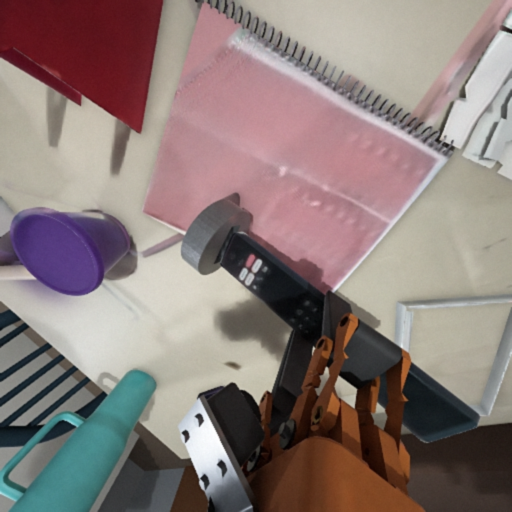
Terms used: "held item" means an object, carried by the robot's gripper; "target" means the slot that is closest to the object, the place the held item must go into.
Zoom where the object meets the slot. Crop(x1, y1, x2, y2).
crop(190, 190, 370, 370)
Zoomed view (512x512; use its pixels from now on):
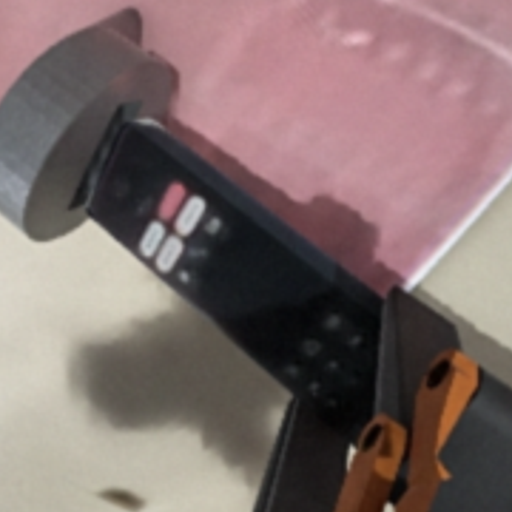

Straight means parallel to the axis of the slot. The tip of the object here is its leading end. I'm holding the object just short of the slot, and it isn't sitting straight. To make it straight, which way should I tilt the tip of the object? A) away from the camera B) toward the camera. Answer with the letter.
B

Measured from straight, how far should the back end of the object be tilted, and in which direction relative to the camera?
3°, away from the camera

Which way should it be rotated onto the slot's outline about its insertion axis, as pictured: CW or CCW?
CW

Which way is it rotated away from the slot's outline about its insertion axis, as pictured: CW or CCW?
CCW

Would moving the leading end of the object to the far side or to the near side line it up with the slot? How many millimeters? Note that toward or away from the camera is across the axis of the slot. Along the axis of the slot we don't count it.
Hard to tell from this view: probably between 7 mm to the near side and 6 mm to the far side. I'd look again from closer, or from another side.
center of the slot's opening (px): (104,156)
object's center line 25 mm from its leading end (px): (163,204)
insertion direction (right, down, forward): [-0.78, -0.58, 0.21]
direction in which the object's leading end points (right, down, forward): [-0.75, -0.60, 0.27]
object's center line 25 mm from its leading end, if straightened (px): (165,202)
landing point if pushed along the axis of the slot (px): (104,156)
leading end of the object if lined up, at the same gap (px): (112,162)
